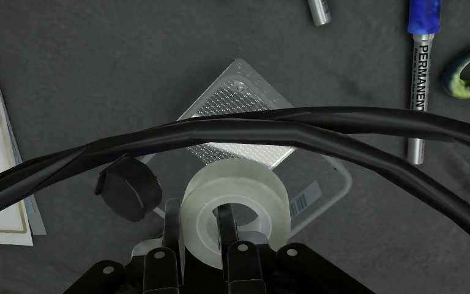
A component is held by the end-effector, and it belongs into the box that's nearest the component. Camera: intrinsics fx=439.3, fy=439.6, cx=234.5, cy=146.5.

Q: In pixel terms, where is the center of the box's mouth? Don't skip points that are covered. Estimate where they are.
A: (237, 183)
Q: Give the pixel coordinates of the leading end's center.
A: (233, 205)
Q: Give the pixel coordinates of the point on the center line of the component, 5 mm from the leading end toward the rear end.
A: (233, 210)
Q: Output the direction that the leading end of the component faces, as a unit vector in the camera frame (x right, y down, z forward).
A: [0.05, -0.42, 0.91]
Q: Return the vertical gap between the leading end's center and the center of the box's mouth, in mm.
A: 36.2 mm
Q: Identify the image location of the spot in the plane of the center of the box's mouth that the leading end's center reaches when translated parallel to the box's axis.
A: (236, 169)
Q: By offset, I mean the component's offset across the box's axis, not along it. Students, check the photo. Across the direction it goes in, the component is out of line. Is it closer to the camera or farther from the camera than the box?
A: Closer
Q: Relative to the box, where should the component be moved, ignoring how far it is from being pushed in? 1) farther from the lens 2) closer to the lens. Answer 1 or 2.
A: 1
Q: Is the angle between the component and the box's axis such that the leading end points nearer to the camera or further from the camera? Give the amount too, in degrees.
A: further, 2 deg
